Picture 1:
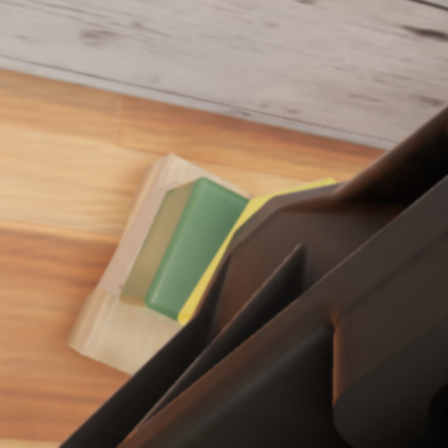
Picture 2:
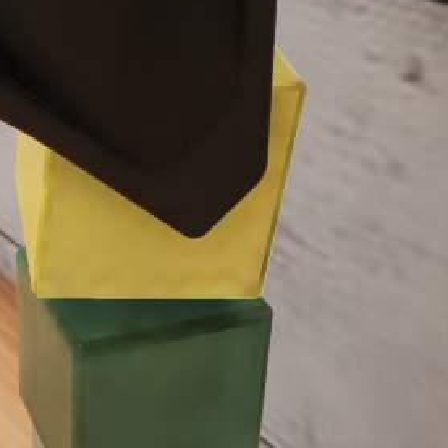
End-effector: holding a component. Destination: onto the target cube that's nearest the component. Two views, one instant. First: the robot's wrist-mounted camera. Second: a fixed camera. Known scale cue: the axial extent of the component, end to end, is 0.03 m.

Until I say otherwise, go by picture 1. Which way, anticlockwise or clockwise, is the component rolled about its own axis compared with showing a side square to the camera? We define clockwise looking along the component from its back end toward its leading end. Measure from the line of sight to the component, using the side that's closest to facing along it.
clockwise
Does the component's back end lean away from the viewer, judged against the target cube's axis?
yes
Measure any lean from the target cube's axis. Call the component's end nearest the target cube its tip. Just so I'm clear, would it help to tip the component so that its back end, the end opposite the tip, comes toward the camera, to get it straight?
Yes
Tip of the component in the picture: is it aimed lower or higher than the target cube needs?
lower
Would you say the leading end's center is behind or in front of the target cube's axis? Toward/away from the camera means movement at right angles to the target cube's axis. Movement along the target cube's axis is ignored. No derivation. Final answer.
behind
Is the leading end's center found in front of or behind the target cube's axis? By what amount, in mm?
behind, 4.1 mm
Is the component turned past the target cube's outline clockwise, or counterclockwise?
clockwise
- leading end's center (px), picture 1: [268, 297]
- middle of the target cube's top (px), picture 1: [232, 266]
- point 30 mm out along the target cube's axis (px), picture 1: [290, 265]
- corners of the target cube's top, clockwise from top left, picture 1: [201, 173], [313, 229], [264, 361], [143, 306]
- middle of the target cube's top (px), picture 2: [138, 274]
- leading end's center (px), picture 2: [129, 236]
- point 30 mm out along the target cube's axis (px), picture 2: [143, 82]
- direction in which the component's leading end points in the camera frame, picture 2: [-0.08, 0.89, 0.45]
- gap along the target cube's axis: 10.5 mm
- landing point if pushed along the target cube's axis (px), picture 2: [127, 302]
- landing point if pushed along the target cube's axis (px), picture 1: [249, 296]
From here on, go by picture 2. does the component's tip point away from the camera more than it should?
yes
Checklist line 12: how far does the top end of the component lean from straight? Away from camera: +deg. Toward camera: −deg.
-2°
